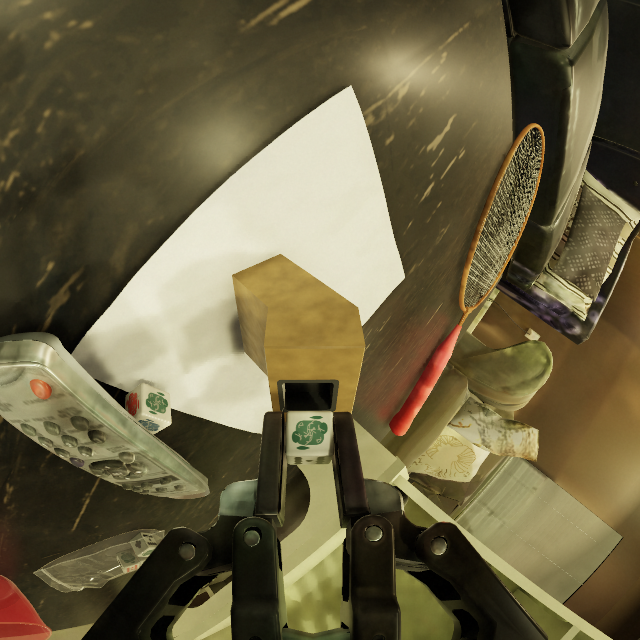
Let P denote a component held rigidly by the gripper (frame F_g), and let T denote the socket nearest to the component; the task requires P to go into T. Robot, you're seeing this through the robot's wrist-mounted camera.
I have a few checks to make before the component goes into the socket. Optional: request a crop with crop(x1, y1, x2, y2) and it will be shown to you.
crop(220, 330, 390, 500)
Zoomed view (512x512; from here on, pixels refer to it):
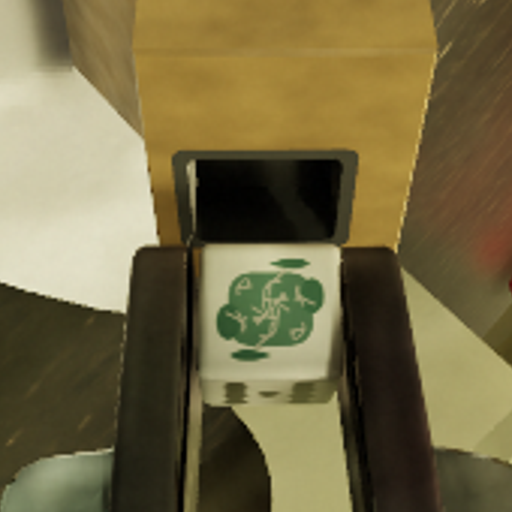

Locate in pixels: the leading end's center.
(268, 264)

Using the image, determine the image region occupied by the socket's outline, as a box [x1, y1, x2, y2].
[187, 158, 344, 241]

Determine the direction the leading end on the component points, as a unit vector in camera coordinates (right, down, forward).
[-0.03, -0.81, 0.59]

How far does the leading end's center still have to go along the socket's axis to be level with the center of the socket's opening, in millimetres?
13 mm

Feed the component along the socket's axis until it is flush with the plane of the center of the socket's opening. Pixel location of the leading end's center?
(266, 176)

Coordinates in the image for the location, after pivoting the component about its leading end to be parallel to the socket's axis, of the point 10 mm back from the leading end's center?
(270, 338)

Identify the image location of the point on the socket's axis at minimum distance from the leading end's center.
(266, 288)

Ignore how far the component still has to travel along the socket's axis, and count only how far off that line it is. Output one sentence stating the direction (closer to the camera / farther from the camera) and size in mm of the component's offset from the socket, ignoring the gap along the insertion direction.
The component is 6 mm closer to the camera.

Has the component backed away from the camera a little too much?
No

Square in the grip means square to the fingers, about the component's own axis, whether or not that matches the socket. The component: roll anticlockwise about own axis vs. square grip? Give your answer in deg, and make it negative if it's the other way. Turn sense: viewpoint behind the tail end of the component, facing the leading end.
-1

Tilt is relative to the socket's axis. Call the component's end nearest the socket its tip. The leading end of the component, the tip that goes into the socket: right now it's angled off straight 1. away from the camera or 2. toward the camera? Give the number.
2
